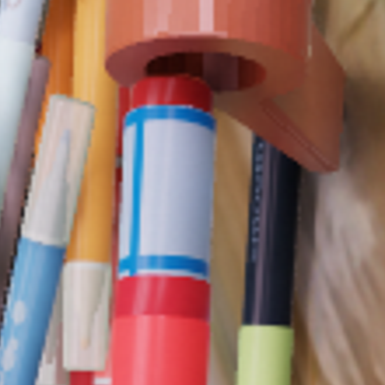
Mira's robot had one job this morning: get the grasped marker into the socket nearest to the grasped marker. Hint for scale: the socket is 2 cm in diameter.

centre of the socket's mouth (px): [205, 73]
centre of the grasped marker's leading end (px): [172, 87]
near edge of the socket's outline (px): [207, 51]
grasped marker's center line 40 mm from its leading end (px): [161, 324]
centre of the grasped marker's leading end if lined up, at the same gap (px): [205, 77]
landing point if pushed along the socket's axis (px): [172, 82]
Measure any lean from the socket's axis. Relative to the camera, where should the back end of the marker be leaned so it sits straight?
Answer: Away from the camera
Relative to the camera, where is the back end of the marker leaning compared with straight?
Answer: Toward the camera
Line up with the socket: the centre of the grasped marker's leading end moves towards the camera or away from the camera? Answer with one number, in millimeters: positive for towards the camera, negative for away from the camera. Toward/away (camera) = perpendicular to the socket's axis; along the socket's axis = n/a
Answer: 6
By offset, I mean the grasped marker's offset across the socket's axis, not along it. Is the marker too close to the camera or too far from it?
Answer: Too far
